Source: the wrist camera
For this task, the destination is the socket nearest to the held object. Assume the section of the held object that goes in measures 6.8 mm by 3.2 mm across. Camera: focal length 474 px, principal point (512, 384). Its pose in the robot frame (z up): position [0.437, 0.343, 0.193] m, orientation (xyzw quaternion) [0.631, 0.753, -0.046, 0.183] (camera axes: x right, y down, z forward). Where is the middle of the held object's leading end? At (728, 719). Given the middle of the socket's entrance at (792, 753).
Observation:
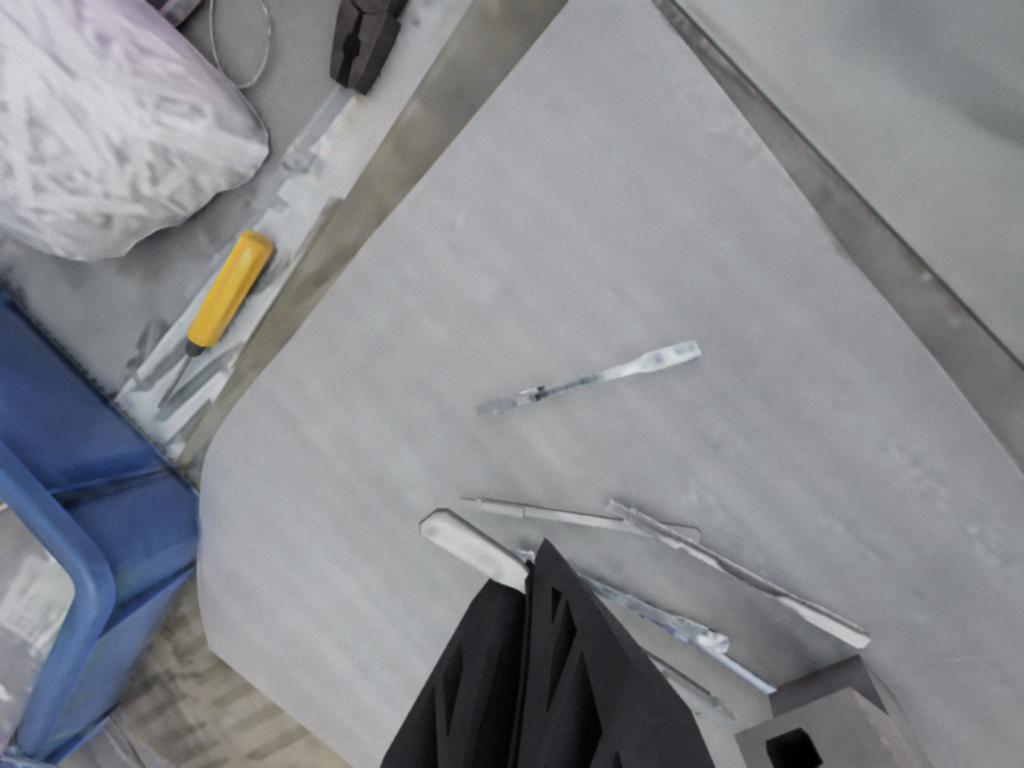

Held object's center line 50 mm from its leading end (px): (610, 642)
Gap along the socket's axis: 27.2 mm
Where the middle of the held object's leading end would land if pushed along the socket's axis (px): (772, 741)
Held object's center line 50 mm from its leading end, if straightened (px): (618, 664)
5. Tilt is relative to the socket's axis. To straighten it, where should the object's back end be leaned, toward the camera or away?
It should be leaned toward the camera.
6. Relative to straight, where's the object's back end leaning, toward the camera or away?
It's leaning away from the camera.
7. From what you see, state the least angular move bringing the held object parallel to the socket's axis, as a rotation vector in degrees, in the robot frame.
[-5, 4, -1]
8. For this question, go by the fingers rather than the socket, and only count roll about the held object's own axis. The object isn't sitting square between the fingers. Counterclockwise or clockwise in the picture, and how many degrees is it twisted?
Counterclockwise, 8°
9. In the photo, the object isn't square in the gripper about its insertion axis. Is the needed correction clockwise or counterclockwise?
Clockwise
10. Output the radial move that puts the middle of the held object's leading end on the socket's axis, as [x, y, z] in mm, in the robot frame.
[-1.5, 4.2, 3.1]
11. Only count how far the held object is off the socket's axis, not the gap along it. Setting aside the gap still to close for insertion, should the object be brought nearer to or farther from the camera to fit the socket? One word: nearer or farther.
nearer
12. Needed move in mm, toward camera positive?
5.4 mm
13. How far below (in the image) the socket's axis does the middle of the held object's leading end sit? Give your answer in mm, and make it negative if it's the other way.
-0.4
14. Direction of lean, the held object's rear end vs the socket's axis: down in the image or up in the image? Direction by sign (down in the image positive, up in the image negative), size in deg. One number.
-4
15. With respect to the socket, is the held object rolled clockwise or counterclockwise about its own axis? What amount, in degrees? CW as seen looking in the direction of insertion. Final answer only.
Counterclockwise, 1°
